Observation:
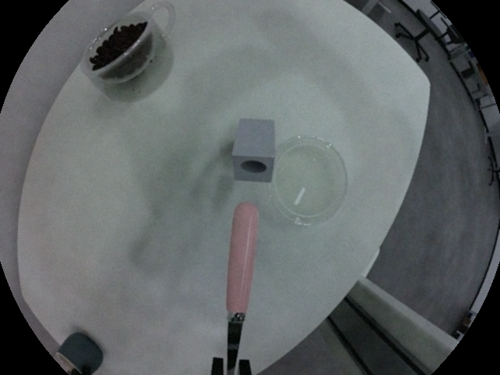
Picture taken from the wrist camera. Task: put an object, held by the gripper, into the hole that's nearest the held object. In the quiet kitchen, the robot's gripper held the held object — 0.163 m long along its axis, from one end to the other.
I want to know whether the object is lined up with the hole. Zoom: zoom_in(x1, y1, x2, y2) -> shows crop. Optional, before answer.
zoom_in(130, 120, 330, 320)
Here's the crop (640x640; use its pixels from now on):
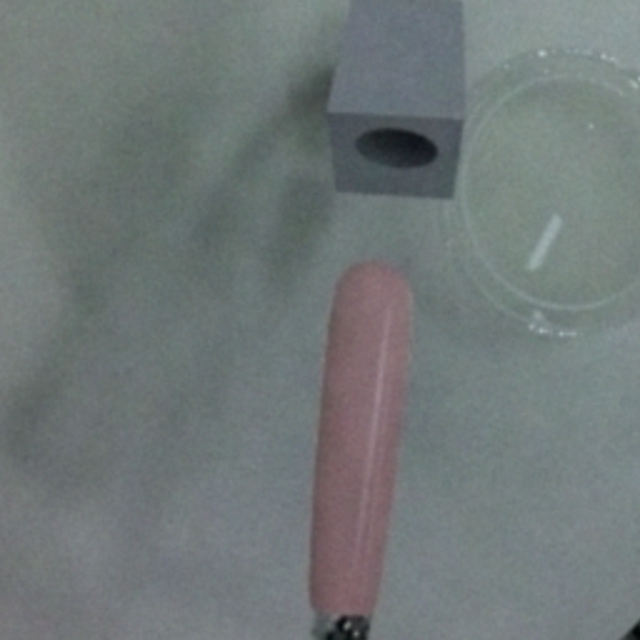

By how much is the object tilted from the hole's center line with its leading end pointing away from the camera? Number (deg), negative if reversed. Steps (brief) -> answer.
If it were straight, the object would be seen about 60° from end-on
It's seen about 73° from end-on
Its back end leans 73 - 60 = 13° away from the camera, so its leading end points towards the camera
Final answer: -13

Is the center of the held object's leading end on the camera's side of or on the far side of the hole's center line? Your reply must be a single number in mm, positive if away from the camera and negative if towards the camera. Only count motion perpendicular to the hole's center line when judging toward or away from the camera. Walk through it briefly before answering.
Leading end at (376, 261), hole at (396, 148)
Gap along the axis ≈ 23.1 mm
Pushed straight in, it lands at (385, 166)
Its miss has a component of 18.2 px away from the camera
Scale that way ≈ 3.18 px/mm
Offset = 18.2 / 3.18 = 5.7 mm
Final answer: 5.7
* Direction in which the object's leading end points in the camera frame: [0.09, -0.92, 0.38]
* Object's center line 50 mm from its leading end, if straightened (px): (347, 539)
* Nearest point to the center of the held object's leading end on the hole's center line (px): (387, 246)
